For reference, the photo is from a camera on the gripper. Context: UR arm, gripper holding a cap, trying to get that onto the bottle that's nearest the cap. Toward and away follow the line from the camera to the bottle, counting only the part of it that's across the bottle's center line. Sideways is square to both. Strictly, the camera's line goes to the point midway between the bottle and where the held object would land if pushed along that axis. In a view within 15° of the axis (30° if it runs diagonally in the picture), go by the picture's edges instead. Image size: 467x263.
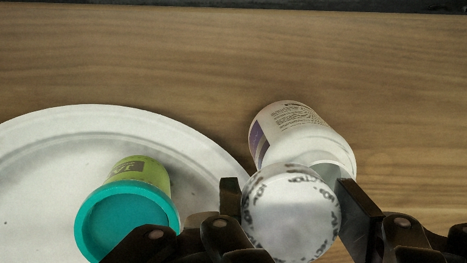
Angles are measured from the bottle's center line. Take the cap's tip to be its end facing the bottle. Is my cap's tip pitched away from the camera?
Yes.
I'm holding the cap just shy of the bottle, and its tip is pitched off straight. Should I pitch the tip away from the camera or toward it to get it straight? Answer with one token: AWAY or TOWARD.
TOWARD
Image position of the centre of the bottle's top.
(322, 193)
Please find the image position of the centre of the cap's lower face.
(283, 203)
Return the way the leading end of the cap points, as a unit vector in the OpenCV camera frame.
[-0.06, -0.22, 0.97]
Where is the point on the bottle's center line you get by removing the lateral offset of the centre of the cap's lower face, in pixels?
(324, 196)
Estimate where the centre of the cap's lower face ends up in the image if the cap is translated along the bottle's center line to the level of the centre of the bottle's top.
(282, 200)
